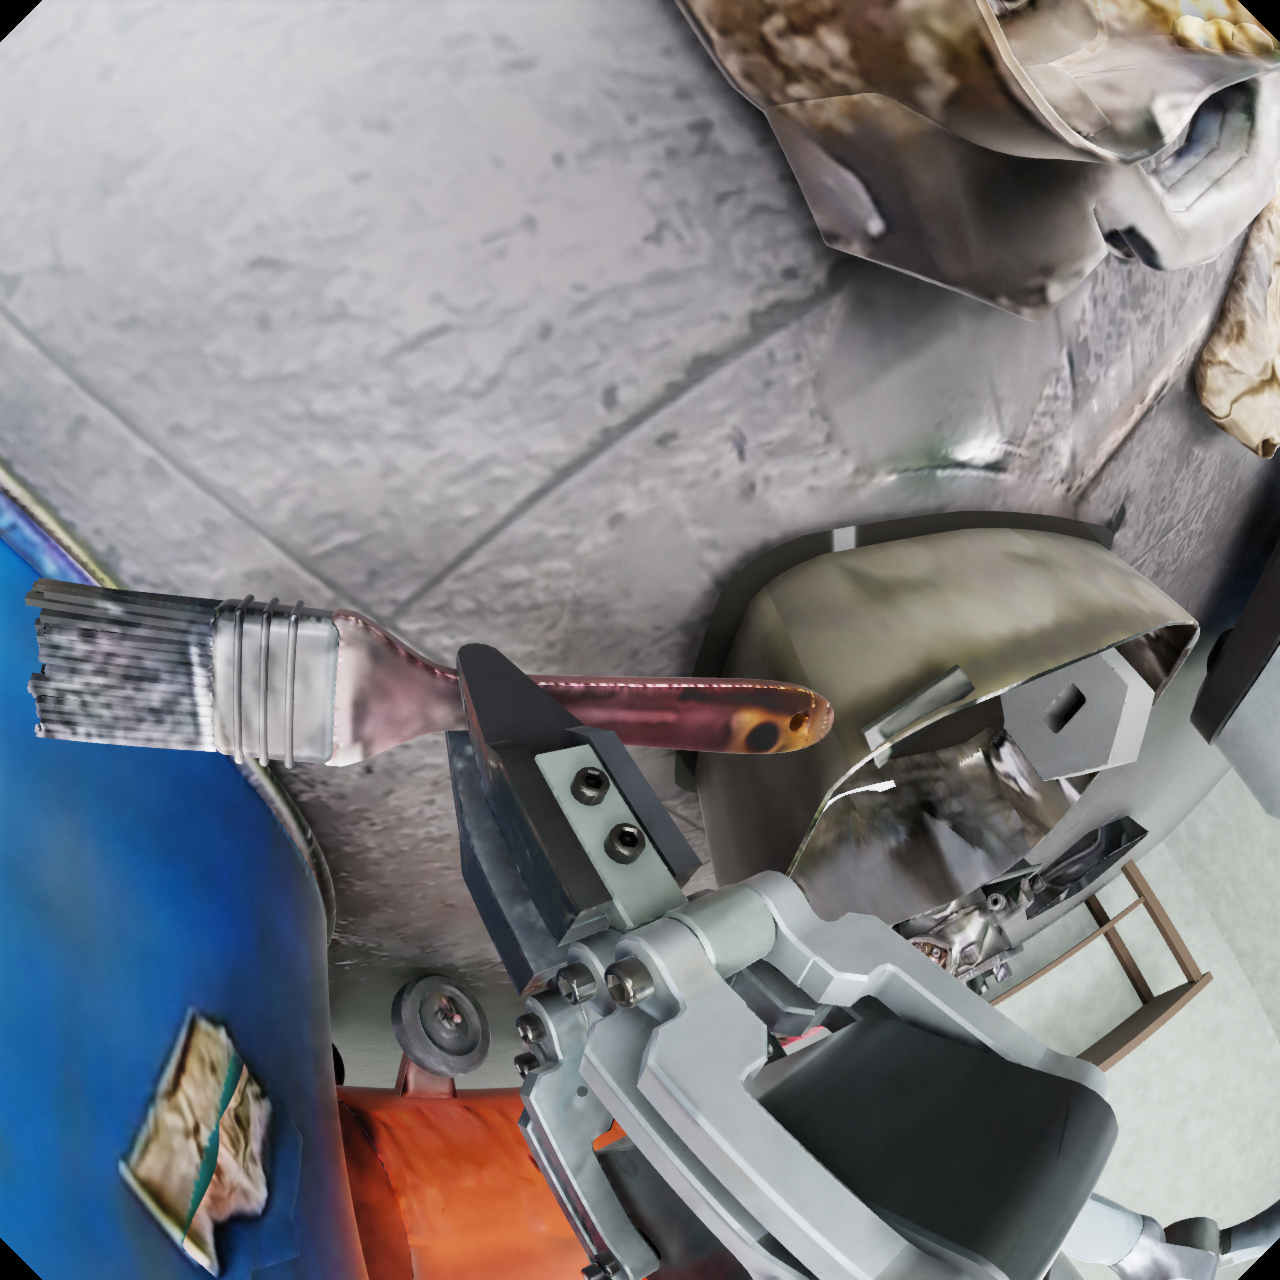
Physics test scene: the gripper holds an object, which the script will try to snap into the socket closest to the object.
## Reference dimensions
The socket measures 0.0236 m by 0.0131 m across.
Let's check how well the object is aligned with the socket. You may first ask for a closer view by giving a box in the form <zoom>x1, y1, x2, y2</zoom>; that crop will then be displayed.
<zoom>480, 430, 1110, 1060</zoom>
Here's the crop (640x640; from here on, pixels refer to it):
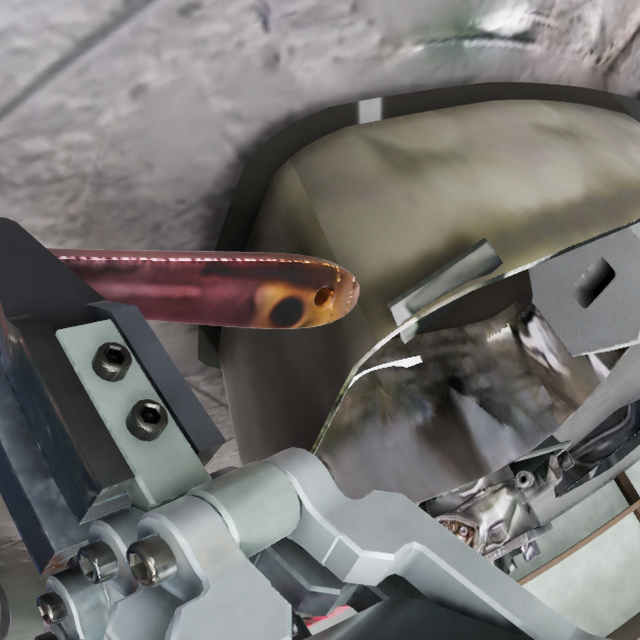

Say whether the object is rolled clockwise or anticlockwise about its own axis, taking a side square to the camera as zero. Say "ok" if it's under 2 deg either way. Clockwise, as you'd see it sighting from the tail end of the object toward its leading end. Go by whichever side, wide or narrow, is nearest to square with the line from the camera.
clockwise

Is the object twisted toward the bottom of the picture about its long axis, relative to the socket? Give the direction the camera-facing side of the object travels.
no

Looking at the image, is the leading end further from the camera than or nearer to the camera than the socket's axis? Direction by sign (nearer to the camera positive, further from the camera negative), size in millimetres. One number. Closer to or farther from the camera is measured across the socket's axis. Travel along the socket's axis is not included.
0

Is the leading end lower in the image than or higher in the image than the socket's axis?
lower

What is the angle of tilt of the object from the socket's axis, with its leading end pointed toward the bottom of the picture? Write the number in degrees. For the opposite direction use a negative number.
-1

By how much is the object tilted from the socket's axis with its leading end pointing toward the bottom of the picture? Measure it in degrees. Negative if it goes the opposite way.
-1

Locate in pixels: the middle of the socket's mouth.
[592, 282]

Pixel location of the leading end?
[351, 293]

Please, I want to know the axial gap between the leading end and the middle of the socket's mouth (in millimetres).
163 mm

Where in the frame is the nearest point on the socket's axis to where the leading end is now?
[354, 256]

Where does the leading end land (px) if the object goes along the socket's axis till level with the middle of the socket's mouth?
[591, 304]

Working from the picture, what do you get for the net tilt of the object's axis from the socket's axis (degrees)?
1 deg

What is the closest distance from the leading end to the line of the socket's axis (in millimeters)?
10 mm
